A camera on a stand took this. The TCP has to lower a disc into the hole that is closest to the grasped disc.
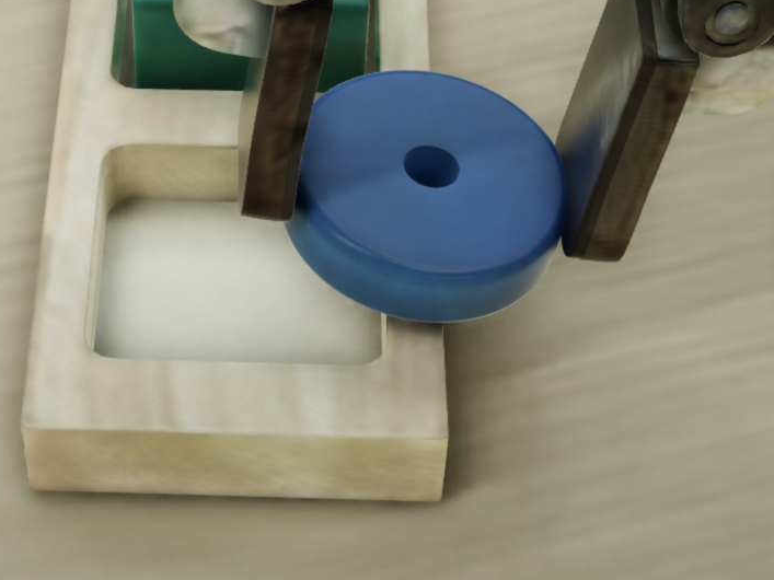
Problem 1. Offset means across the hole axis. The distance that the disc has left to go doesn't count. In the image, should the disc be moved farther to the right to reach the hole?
No
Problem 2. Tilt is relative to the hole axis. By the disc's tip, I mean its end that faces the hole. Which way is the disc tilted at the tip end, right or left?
Left
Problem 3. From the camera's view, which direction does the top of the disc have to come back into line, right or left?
Left
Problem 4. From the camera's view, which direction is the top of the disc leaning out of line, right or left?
Right
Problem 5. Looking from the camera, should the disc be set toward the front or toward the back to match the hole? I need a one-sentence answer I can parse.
It should be set toward the front.
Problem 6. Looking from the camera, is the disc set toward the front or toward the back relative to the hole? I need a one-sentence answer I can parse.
It is set toward the back.
